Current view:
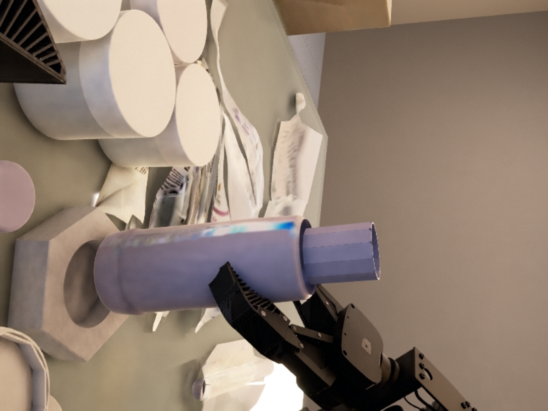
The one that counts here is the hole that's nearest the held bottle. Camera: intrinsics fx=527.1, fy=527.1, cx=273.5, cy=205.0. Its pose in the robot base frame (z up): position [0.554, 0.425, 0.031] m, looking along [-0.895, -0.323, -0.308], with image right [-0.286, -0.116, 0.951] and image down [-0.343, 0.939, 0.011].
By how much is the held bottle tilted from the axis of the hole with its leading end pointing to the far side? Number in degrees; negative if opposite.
0

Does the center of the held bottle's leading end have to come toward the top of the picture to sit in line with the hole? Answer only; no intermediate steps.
No

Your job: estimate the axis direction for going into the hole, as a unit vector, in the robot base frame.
[0.00, 0.00, -1.00]

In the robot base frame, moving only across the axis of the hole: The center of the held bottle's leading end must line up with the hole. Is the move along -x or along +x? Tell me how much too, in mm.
+x, 13 mm

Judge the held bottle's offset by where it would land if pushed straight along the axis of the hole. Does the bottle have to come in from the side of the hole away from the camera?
Yes

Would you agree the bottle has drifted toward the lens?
No

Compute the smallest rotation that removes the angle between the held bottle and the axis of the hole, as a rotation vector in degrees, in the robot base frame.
[-7, -1, 0]

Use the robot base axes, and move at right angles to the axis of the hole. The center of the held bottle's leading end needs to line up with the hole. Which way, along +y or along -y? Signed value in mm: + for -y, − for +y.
-13

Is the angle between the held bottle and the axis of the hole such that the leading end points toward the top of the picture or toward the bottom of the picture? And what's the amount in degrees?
Down, 7°

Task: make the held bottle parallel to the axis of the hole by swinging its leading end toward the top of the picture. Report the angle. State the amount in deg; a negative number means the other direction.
7

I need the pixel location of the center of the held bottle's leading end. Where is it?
[115, 273]

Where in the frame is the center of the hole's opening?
[93, 283]

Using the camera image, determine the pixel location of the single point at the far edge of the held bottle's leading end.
[136, 274]

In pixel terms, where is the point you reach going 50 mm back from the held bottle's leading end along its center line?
[165, 268]

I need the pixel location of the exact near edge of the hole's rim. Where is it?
[63, 282]

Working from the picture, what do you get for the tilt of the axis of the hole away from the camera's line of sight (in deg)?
54°

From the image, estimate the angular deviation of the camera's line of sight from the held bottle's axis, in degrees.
56°

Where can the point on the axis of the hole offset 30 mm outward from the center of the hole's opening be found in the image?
[123, 285]

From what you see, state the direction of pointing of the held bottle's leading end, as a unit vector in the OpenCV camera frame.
[-0.95, 0.11, 0.29]

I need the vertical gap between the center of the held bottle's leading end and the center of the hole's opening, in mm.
11 mm

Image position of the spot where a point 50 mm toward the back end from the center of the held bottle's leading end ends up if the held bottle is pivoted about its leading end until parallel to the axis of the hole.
[165, 276]

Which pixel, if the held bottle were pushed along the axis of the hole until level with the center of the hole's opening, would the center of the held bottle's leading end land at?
[105, 272]
